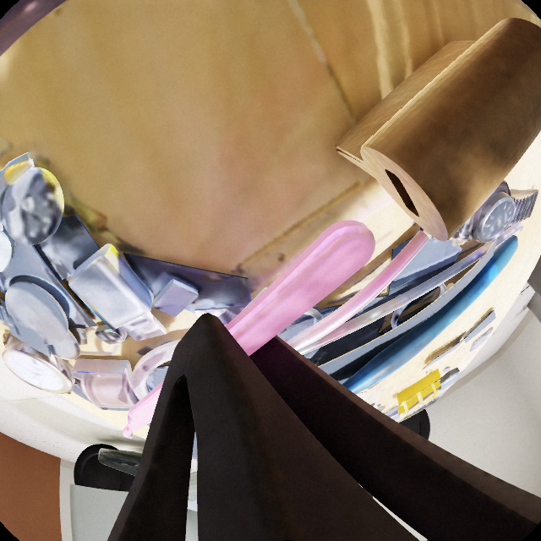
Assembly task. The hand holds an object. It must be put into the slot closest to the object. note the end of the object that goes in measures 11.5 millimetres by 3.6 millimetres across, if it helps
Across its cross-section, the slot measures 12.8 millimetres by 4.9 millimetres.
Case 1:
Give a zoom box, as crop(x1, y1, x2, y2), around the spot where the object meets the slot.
crop(210, 100, 490, 380)
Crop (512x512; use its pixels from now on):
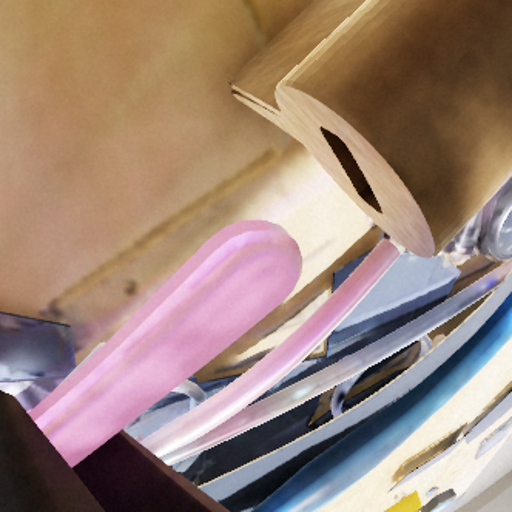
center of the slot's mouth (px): (354, 172)
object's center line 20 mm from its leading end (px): (145, 365)
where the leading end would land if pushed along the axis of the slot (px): (361, 170)
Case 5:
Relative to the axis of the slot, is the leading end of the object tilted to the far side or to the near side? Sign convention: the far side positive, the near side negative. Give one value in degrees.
-0.6
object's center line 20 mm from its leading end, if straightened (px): (146, 368)
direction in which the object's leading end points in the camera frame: [0.68, -0.64, -0.36]
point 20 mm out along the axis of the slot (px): (215, 303)
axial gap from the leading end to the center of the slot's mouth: 9.4 mm
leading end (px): (292, 236)
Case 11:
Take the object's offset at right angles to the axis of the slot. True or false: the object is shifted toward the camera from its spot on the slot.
True
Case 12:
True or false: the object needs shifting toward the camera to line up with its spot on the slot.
False
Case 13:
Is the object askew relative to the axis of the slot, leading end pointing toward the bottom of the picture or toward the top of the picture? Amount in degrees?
0.7° down
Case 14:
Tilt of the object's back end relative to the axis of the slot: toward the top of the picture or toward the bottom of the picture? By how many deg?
0.7° up
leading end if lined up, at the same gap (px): (289, 234)
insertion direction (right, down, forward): [0.67, -0.65, -0.35]
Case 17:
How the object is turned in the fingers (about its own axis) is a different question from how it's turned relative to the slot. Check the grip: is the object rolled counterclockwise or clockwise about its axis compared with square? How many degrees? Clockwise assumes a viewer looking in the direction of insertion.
2.2° clockwise
